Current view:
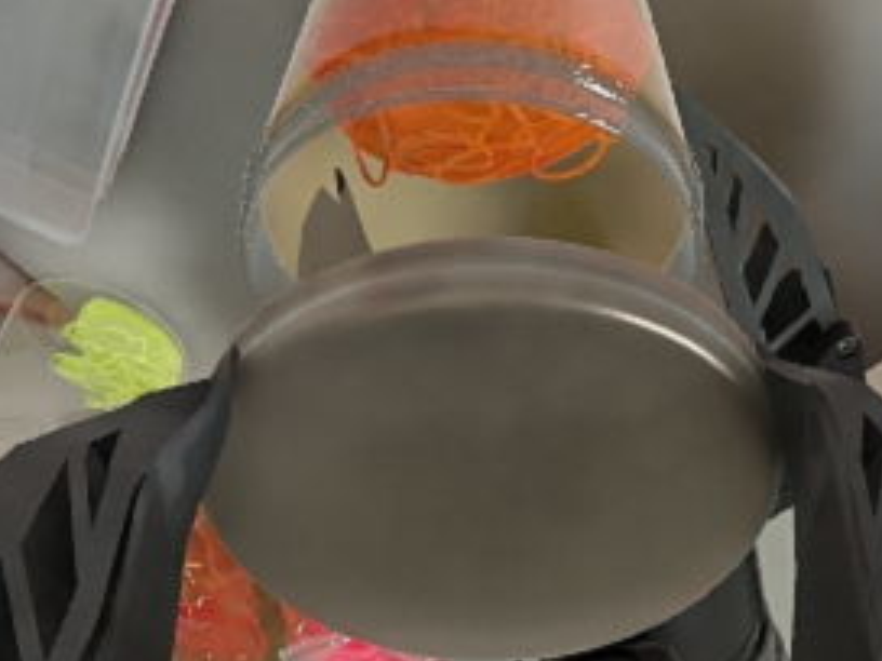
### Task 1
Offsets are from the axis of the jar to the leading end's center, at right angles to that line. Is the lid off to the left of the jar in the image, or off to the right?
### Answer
It's off to the right.

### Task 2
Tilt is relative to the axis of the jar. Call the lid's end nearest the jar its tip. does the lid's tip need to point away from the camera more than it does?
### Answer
no

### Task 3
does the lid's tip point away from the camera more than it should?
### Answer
yes

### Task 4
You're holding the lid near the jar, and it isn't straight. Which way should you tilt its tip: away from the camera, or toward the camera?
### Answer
toward
